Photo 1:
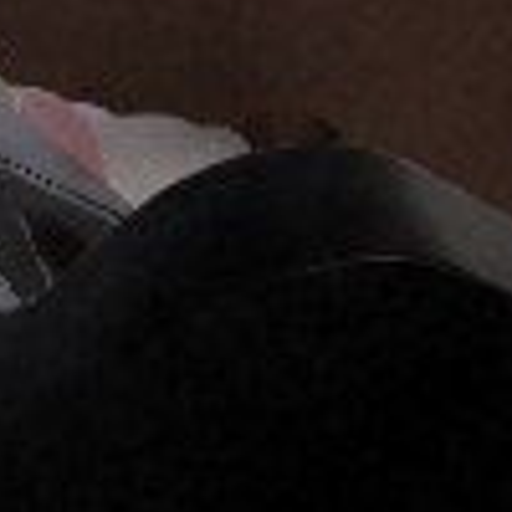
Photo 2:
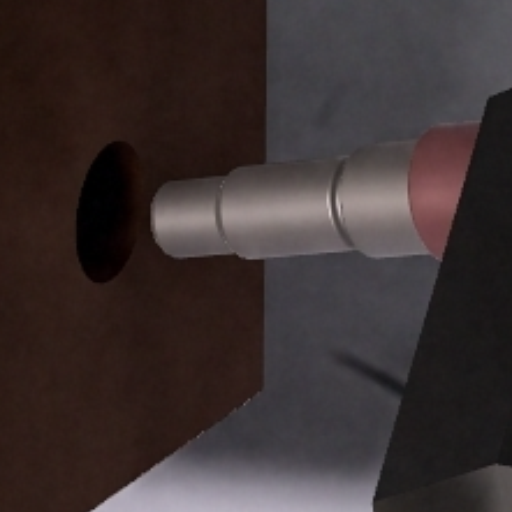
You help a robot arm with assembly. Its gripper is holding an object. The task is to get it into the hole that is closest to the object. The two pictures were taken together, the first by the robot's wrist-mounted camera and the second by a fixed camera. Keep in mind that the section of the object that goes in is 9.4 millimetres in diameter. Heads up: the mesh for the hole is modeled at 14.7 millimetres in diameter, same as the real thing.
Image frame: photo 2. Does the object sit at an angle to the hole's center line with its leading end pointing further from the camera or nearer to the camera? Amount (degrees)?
further, 10.4°

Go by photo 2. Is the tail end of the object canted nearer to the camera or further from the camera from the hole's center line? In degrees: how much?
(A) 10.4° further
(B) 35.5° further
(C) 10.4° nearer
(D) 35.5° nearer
C

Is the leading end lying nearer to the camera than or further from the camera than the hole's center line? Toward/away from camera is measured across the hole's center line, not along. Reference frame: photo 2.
further

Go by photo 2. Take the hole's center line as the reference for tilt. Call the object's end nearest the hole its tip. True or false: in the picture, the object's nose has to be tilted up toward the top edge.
True

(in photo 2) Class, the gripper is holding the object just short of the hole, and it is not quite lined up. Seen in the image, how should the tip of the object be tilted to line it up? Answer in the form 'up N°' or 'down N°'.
up 12.1°
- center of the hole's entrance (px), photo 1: (274, 200)
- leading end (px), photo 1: (215, 175)
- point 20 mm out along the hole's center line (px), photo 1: (149, 136)
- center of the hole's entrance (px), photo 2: (110, 212)
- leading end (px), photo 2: (168, 220)
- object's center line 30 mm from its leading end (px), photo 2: (417, 197)
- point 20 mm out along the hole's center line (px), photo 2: (287, 242)
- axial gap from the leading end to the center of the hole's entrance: 5.4 mm
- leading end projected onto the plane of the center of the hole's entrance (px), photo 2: (121, 212)
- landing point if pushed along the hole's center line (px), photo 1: (247, 191)
